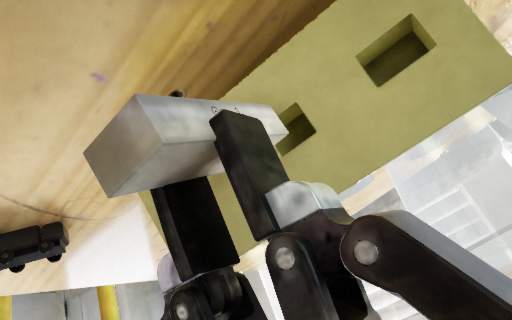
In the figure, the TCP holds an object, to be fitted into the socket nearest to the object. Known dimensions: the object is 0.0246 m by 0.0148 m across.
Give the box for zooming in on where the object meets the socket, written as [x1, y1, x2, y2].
[110, 30, 390, 310]
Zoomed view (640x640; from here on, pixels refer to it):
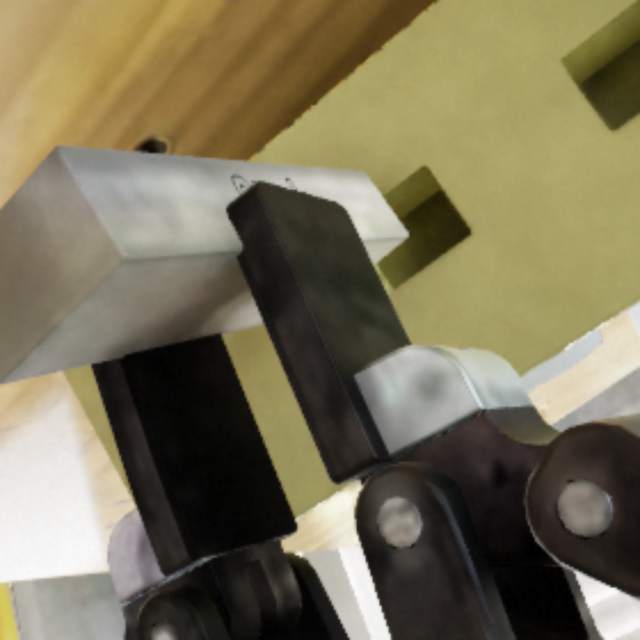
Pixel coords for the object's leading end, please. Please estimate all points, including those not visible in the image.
(339, 243)
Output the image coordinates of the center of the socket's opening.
(395, 238)
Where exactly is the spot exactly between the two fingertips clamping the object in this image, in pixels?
(212, 261)
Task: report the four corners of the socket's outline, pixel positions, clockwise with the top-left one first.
(322, 242), (425, 163), (473, 233), (365, 310)
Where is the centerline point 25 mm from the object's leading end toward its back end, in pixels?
(268, 249)
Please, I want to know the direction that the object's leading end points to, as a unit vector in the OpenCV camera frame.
[0.45, -0.09, 0.89]
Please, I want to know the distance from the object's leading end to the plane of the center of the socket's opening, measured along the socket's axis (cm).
1.2
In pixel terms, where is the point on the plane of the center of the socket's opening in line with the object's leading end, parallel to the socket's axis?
(363, 245)
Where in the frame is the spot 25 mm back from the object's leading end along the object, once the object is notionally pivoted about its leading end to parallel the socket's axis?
(277, 239)
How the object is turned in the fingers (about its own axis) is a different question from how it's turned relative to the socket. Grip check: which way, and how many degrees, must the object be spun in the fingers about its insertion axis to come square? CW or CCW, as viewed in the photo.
CW 5°
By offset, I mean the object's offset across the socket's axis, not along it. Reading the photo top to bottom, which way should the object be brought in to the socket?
Toward the top
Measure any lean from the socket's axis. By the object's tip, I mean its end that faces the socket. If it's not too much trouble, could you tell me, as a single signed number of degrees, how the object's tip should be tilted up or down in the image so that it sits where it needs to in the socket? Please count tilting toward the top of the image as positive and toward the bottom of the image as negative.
-4°
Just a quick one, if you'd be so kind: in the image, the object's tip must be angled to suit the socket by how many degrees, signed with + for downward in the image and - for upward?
+4°
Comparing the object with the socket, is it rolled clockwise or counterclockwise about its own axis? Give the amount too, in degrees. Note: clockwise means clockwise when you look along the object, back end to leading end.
1 degree counterclockwise
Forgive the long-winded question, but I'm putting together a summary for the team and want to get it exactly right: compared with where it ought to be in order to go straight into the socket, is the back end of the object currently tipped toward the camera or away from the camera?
Away
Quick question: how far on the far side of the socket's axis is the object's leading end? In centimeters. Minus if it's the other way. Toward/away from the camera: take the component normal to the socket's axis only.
0.6
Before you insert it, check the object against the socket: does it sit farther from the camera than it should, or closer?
Farther
